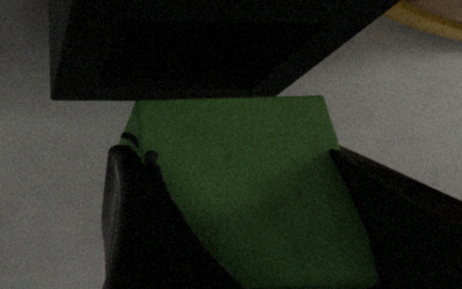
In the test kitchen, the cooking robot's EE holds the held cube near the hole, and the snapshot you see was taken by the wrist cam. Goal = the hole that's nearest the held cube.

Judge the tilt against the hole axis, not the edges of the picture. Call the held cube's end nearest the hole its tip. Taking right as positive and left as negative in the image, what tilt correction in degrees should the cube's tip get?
6°

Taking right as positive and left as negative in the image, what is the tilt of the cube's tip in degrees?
-6°

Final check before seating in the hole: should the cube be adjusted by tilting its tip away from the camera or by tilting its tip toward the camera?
It should be adjusted by tilting its tip 9° toward the camera.

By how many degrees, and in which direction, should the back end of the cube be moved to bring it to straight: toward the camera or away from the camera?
9°, away from the camera

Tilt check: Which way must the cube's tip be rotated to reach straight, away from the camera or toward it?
The tip must be rotated 9° toward the camera.
